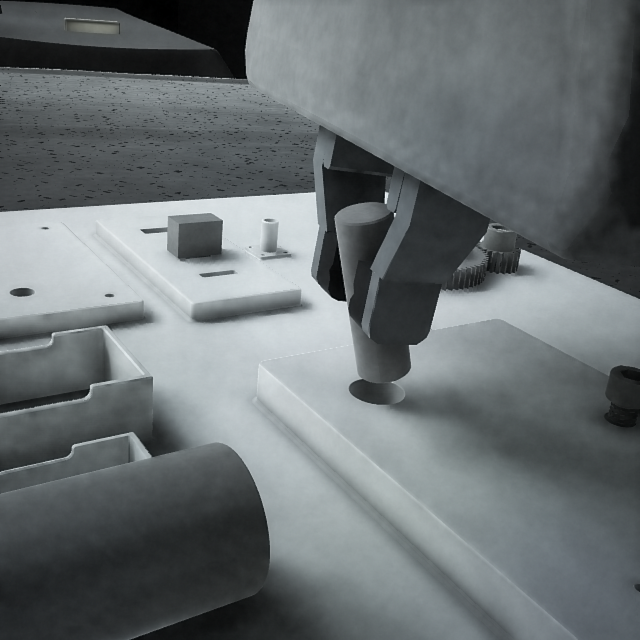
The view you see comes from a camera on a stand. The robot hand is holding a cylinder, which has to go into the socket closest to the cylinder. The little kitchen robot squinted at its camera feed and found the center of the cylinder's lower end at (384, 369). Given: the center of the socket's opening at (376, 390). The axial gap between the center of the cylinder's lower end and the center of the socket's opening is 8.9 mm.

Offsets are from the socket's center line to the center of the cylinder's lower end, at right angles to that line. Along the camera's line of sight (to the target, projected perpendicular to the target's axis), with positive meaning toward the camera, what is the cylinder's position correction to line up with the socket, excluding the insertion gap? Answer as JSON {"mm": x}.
{"mm": -3.1}
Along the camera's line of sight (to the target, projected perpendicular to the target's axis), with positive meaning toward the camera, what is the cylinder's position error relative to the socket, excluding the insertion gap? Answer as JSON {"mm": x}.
{"mm": 3.1}
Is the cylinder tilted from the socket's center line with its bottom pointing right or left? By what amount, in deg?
13° right
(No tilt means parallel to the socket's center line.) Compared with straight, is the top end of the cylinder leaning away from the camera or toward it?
Toward
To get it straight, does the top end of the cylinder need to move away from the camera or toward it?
Away
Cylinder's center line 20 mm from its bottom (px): (376, 309)
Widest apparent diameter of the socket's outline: 56 px
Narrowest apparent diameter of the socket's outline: 25 px
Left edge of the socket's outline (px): (349, 387)
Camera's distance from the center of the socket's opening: 25.0 cm
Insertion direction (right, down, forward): [-0.09, 0.92, 0.38]
